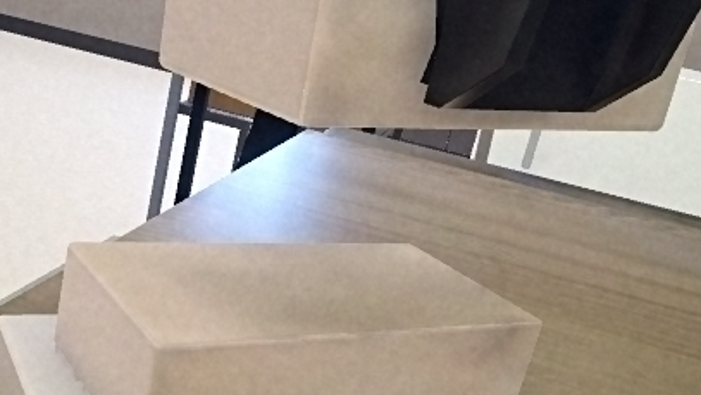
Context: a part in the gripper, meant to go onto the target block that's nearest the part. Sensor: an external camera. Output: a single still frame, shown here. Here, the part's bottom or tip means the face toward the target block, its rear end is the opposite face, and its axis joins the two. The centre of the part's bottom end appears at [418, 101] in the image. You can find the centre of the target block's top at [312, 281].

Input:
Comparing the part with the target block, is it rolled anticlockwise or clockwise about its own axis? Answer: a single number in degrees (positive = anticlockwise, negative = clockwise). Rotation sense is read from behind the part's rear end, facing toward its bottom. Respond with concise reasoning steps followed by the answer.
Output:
Across its bottom, its midline runs from [215, 94] to [571, 106]
Matched to the target block, that would run from [210, 91] to [578, 108]
So it's rolled about 2° anticlockwise
Answer: +2
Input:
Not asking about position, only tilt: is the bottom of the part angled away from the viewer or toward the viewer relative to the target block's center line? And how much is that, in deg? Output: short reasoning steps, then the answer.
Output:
If it were straight, the part would be seen about 83° from end-on
It's seen about 81° from end-on
Its rear end leans 83 - 81 = 2° toward the viewer, so its bottom points away from the viewer
Answer: Away, 2°
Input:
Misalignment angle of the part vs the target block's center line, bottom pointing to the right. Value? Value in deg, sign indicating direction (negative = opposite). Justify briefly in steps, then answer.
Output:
Bottom at [418, 101]
10 mm back along its center line: [435, 22]
If it were straight, that would be at [439, 22]
The difference has a component of 3.6 px to the left
At about 8.18 px/mm, that's 3.6 / 8.18 = 0.4 mm
Its rear end leans asin(0.4 / 10) = 2° that way, so its bottom points to the right
Answer: +2
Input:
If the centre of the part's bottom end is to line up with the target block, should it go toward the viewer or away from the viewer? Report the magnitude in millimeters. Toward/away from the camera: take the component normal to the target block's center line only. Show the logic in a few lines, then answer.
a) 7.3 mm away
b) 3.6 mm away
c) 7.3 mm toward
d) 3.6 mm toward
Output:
Bottom at [418, 101], target block at [312, 281]
Gap along the axis ≈ 26.1 mm
Pushed straight on, it lands at [368, 287]
Its miss has a component of 9.0 px away from the viewer
Scale that way ≈ 2.47 px/mm
Offset = 9.0 / 2.47 = 3.6 mm
Answer: d
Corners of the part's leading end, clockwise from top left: [155, 66], [495, 84], [665, 134], [292, 129]
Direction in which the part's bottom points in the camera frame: [-0.14, 0.93, 0.33]
